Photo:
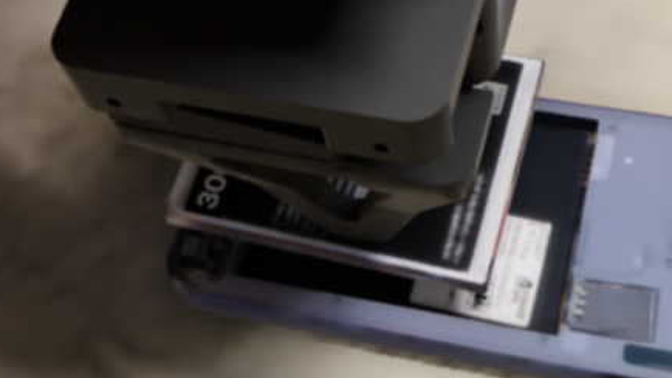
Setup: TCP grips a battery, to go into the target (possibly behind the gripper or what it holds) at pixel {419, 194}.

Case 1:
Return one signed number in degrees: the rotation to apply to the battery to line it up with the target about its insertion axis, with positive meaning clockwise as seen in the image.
-2
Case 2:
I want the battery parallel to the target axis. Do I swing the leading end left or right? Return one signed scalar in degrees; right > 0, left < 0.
-2
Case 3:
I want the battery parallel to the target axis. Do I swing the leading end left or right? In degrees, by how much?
Left, 2°
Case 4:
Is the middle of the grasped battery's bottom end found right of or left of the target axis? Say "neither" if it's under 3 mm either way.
Left
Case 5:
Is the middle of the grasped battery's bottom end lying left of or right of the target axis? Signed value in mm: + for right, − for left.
-14.6
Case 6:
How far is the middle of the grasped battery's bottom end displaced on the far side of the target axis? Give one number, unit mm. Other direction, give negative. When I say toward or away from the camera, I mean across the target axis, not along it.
+7.1
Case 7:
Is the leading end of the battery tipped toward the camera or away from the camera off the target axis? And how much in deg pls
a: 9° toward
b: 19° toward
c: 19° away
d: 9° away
d
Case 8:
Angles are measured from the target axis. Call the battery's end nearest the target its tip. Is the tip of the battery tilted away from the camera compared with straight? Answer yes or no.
yes
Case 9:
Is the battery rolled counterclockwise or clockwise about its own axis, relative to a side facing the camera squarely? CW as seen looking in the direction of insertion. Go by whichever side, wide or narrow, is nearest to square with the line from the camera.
Clockwise
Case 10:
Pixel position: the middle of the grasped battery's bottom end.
(357, 146)
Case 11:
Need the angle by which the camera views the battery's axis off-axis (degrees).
31°
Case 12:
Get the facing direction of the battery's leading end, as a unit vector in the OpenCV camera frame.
[0.13, 0.46, 0.88]
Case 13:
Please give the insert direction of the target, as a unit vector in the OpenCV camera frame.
[0.10, 0.60, 0.80]
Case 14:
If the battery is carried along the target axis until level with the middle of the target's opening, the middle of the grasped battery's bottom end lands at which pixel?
(360, 176)
